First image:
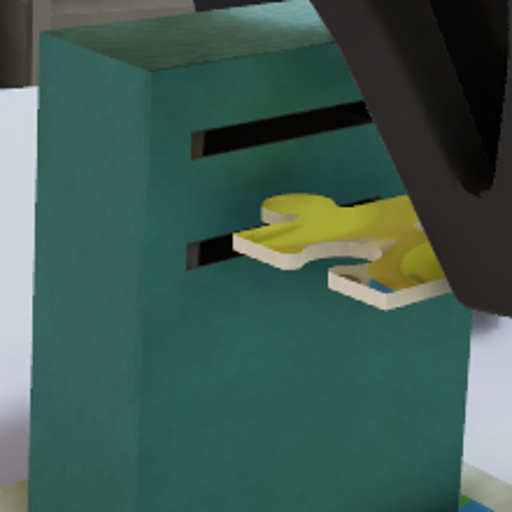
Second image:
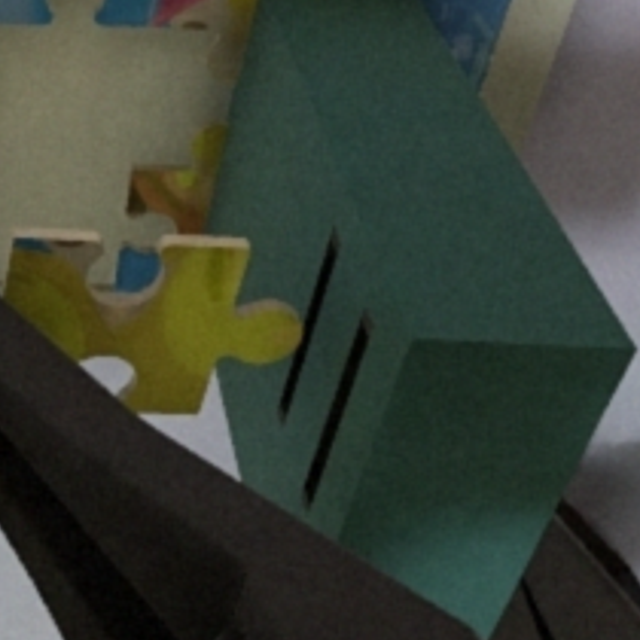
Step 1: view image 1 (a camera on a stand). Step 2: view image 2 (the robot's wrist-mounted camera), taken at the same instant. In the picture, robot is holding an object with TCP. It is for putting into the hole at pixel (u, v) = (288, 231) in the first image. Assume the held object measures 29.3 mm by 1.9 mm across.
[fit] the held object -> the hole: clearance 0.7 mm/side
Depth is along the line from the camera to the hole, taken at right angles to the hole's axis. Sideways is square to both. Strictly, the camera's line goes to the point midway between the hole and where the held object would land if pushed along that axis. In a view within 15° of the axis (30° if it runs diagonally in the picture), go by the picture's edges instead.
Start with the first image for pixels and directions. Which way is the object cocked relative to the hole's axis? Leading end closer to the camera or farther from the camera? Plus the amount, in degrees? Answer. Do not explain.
3.6° farther
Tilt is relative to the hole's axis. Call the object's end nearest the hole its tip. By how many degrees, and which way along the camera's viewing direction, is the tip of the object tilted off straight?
3.6° away from the camera
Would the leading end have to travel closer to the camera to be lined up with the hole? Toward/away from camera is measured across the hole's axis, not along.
no
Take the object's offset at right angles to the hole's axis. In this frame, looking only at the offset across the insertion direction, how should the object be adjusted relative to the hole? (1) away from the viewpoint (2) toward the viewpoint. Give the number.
1
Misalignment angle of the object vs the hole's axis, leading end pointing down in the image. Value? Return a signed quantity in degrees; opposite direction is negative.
+1.9
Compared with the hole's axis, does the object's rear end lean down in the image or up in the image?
up
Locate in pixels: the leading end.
(276, 203)
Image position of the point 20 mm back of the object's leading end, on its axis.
(372, 237)
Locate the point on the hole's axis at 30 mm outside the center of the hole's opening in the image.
(439, 296)
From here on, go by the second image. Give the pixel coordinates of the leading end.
(299, 333)
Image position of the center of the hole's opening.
(307, 332)
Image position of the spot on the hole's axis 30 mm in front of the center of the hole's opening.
(88, 322)
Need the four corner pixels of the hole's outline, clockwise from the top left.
(330, 237), (337, 254), (285, 420), (280, 402)
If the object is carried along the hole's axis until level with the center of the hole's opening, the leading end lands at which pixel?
(327, 334)
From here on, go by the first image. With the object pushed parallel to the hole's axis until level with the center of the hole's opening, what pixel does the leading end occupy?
(258, 195)
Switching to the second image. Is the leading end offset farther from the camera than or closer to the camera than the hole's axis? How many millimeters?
8 mm closer
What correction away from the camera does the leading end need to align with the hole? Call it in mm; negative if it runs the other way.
+8
